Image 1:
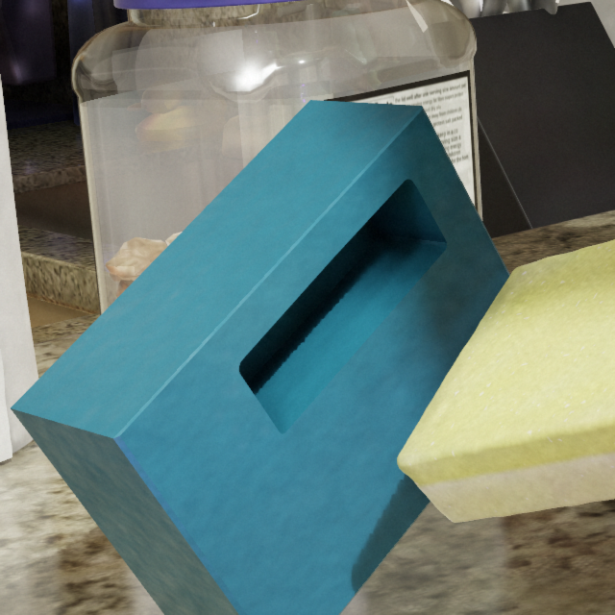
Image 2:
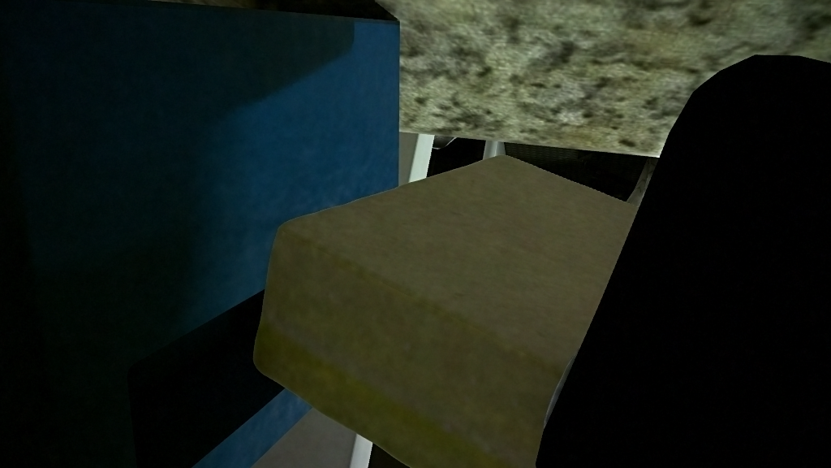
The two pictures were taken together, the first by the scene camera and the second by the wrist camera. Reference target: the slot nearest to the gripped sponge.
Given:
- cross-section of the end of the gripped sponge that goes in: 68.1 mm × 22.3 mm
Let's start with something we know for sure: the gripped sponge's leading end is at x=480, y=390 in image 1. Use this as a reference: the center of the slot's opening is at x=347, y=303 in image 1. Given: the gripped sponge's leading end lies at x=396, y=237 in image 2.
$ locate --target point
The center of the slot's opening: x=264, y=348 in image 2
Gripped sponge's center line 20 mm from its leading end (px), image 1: x=539, y=376
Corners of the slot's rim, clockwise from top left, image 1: x=409, y=173, x=448, y=246, x=281, y=437, x=235, y=365
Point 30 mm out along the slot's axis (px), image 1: x=435, y=318
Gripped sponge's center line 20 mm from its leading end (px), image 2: x=501, y=289
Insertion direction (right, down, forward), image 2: [-0.93, -0.11, 0.34]
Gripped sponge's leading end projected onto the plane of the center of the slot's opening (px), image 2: x=250, y=219
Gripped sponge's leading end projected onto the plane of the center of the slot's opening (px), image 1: x=397, y=373

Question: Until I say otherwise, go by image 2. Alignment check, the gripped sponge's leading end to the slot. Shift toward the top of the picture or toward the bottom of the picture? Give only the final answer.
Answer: Down

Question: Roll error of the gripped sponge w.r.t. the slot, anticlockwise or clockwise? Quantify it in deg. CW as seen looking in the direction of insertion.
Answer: 1 degree anticlockwise

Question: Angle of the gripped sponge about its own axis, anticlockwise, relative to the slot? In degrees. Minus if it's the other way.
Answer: 1

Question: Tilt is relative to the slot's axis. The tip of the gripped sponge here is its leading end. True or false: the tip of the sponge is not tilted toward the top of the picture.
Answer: False

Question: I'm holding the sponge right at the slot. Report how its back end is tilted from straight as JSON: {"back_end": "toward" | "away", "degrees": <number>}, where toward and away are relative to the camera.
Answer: {"back_end": "toward", "degrees": 3}

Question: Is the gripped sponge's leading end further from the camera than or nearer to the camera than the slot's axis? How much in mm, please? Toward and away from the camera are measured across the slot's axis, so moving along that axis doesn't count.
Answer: 12.5 mm nearer

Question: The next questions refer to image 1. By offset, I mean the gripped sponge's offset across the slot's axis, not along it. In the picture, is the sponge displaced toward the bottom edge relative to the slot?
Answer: Yes
